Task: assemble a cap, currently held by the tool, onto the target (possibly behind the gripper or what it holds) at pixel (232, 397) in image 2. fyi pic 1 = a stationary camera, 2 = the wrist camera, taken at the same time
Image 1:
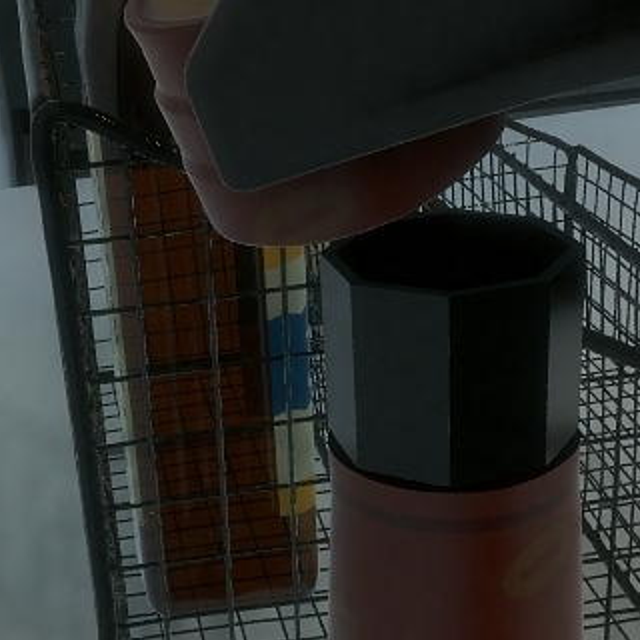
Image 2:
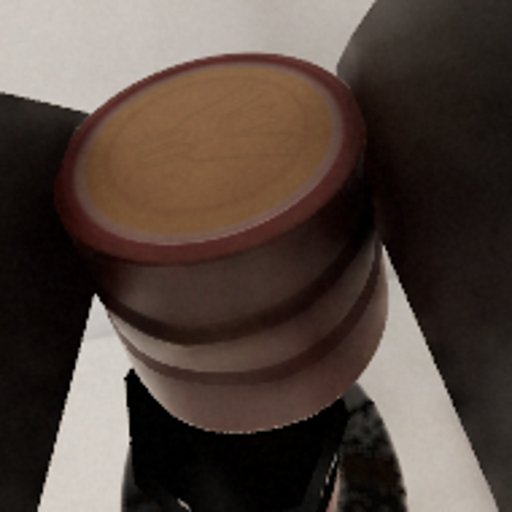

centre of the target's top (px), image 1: (450, 249)
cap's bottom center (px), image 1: (358, 172)
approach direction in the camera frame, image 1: [0.08, 0.89, 0.45]
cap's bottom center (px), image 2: (252, 293)
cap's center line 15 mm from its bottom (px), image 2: (224, 201)
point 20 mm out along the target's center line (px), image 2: (215, 345)
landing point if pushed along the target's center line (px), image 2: (255, 315)
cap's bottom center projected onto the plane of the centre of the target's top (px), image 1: (361, 245)

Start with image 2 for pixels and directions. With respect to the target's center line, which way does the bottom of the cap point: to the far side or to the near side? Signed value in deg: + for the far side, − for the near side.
-19

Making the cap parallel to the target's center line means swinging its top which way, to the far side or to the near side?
near side

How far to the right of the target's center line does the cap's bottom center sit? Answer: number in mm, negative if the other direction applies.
4.9

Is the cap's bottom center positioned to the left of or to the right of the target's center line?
right

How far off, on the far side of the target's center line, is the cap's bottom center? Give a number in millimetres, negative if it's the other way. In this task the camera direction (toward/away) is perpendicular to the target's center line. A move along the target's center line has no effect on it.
8.0

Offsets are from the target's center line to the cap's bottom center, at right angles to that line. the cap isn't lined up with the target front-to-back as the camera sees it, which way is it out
back, away from the camera
